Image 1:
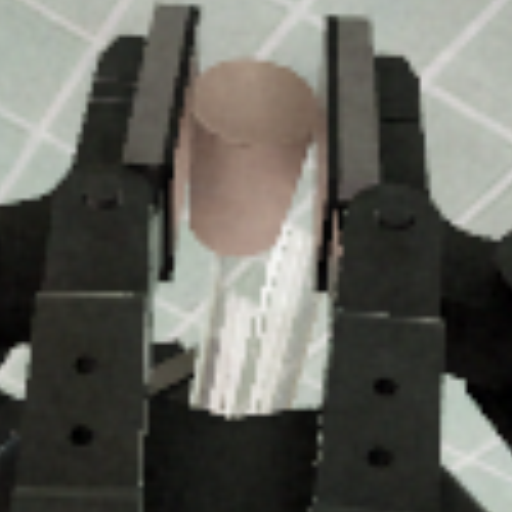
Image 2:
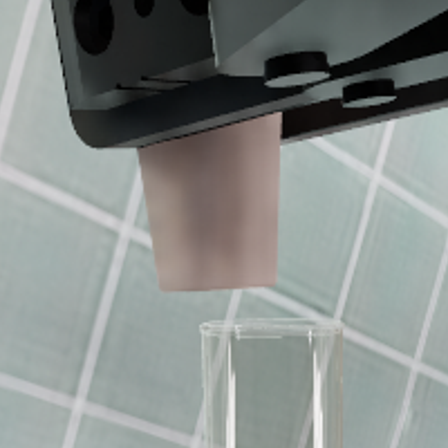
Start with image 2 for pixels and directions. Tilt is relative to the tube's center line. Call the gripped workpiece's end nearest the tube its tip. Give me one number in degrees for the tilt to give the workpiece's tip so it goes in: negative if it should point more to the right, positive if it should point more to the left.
+2°
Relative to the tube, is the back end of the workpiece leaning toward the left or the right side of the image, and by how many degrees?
Toward the left side, 2 degrees
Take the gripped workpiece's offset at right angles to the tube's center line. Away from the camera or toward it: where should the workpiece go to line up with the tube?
Away from it
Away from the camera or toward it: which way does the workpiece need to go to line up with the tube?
away
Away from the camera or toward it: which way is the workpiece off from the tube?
toward
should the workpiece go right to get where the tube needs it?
yes
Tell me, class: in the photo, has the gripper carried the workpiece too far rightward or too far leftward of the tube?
It has carried it too far leftward.
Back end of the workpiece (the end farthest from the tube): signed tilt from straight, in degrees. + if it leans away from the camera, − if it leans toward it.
2°
